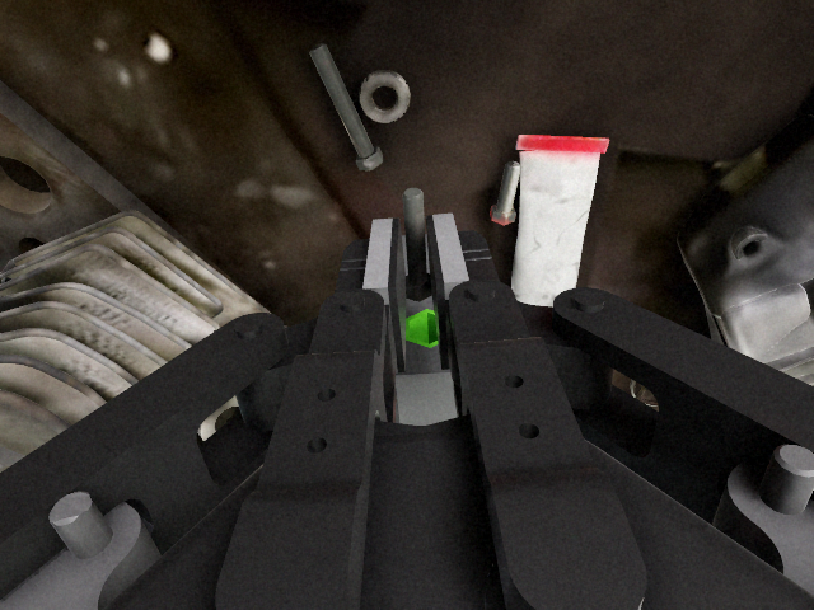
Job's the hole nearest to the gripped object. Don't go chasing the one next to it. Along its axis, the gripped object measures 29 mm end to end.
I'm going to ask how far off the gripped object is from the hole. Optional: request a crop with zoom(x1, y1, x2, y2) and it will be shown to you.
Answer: zoom(270, 140, 570, 440)
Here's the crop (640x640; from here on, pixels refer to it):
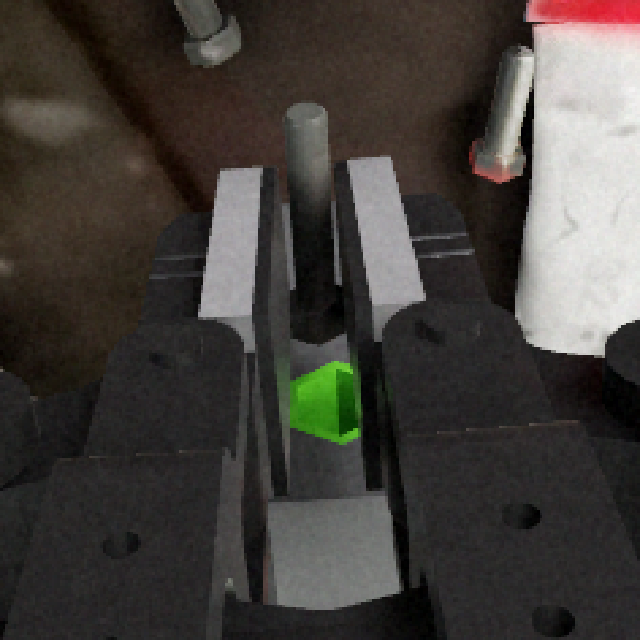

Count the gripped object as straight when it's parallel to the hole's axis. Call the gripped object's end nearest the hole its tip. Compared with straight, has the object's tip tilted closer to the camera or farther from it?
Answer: Closer to the camera.

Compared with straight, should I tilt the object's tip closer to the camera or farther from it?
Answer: Farther from the camera.

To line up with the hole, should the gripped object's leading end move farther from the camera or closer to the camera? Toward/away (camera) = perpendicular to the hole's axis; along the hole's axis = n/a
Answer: Farther

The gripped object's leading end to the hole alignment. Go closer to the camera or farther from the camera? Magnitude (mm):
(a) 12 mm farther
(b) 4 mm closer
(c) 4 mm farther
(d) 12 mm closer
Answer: c
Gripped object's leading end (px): (317, 326)
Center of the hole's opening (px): (338, 401)
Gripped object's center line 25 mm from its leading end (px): (304, 150)
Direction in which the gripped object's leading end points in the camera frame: [0.07, 0.79, 0.61]
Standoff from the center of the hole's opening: 18 mm
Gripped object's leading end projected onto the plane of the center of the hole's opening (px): (323, 422)
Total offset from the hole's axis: 5 mm
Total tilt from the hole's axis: 6 deg
